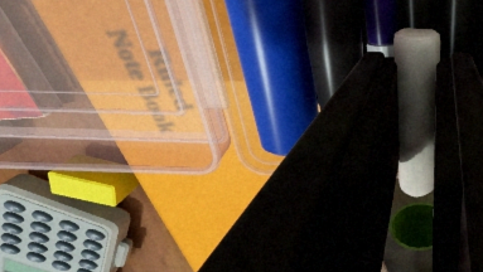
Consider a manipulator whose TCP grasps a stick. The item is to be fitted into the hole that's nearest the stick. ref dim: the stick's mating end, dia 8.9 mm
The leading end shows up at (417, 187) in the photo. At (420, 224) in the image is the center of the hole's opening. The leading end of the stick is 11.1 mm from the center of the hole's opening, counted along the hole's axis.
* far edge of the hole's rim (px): (420, 204)
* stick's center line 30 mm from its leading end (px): (417, 63)
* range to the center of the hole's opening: 9.4 cm
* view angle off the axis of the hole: 44.4°
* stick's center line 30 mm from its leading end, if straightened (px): (417, 66)
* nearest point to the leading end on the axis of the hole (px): (420, 188)
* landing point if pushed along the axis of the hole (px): (417, 223)

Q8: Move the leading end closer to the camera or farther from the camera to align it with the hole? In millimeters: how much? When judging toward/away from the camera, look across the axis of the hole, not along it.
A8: closer, 0.4 mm

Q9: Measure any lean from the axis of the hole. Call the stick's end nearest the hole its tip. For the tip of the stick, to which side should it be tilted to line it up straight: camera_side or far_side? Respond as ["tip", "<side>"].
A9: ["tip", "far_side"]

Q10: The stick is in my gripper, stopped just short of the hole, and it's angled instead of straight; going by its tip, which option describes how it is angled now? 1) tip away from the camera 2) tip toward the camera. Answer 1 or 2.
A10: 2
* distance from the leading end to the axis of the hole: 0.7 mm
